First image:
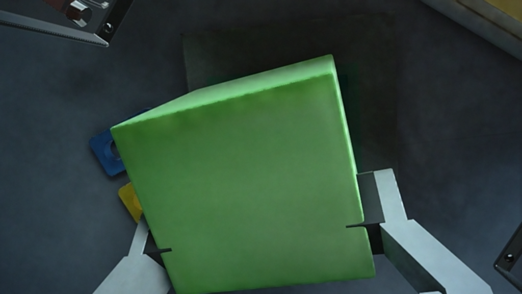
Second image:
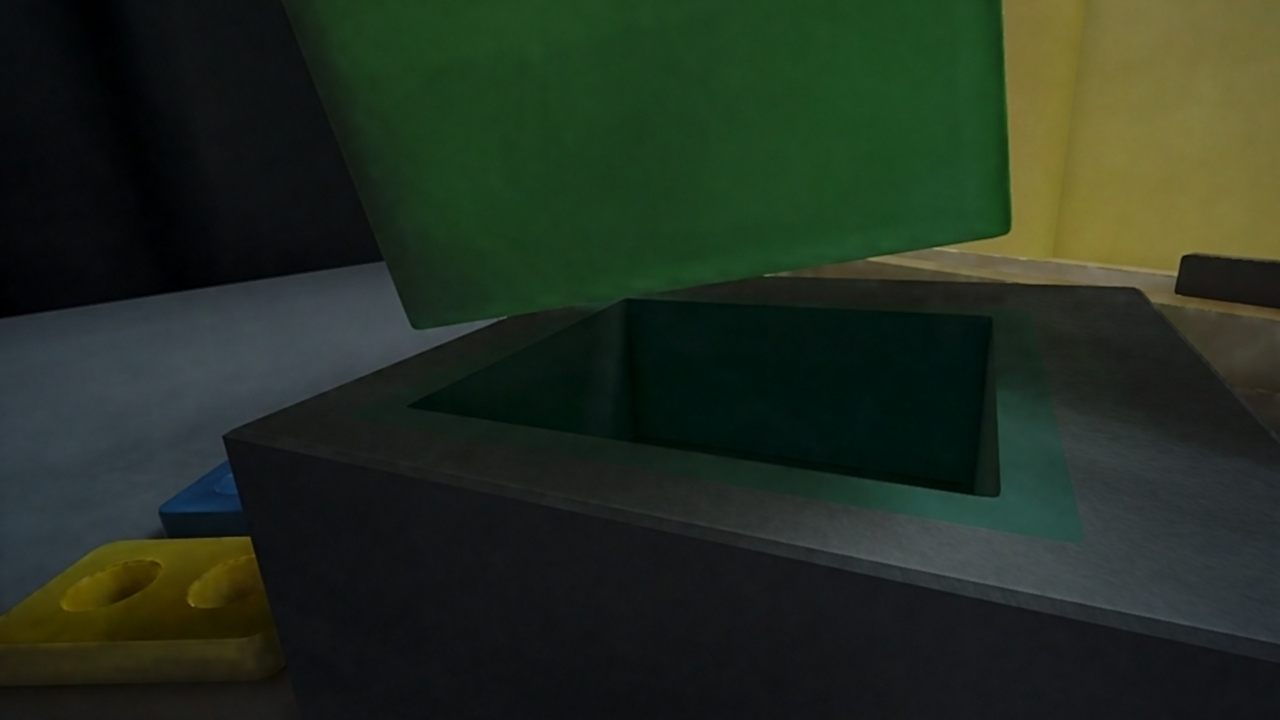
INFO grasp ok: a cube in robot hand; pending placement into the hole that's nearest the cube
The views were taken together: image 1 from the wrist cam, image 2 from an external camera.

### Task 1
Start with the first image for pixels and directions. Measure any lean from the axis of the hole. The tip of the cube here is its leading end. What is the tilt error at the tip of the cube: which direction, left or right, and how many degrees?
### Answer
Right, 7°
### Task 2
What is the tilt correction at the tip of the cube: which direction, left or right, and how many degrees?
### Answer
Left, 7°
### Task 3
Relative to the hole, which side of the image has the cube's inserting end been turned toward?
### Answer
Right
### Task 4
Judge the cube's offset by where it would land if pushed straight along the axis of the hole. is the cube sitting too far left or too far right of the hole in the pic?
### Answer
too far left
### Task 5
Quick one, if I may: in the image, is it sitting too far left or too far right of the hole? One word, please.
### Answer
left
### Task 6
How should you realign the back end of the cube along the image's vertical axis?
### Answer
Tilt it up
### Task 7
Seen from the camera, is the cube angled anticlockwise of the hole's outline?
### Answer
Yes
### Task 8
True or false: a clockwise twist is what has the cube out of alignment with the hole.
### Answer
False
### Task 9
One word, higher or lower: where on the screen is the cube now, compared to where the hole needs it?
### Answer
higher
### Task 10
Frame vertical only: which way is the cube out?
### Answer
Toward the top
